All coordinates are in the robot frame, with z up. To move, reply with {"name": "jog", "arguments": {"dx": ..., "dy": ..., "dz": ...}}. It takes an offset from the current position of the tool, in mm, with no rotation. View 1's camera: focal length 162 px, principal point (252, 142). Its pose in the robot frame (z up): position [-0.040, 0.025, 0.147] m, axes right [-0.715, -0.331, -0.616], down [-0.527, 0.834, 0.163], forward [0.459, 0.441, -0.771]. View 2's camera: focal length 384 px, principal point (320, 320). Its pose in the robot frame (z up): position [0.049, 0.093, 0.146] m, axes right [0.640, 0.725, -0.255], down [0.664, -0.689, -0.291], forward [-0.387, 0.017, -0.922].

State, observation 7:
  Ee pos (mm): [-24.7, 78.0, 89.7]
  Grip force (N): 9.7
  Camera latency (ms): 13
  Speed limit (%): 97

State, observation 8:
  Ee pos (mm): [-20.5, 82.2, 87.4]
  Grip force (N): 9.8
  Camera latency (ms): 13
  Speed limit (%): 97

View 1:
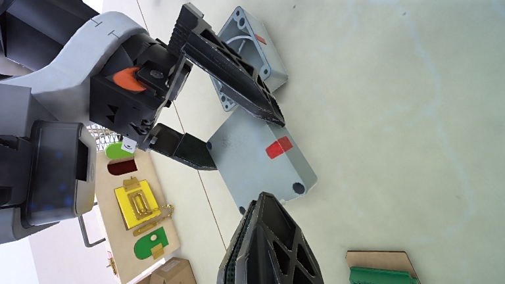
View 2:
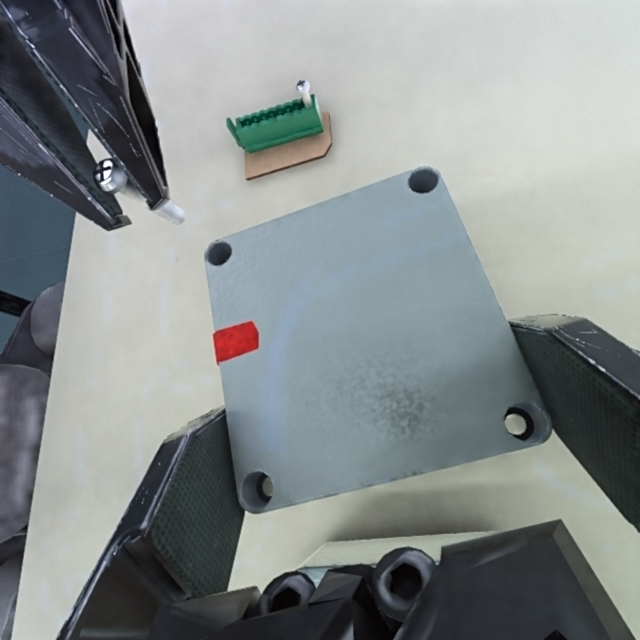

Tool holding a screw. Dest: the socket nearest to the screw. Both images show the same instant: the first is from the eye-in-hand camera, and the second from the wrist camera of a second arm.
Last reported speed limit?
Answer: 97%
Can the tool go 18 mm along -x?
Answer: {"name": "jog", "arguments": {"dx": -18.0, "dy": 0.0, "dz": 0.0}}
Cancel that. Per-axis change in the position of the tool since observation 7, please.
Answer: [4.2, 4.2, -2.3]
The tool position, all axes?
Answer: [-20.5, 82.2, 87.4]
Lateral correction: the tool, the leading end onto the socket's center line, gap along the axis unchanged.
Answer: {"name": "jog", "arguments": {"dx": -0.5, "dy": 0.0, "dz": 0.0}}
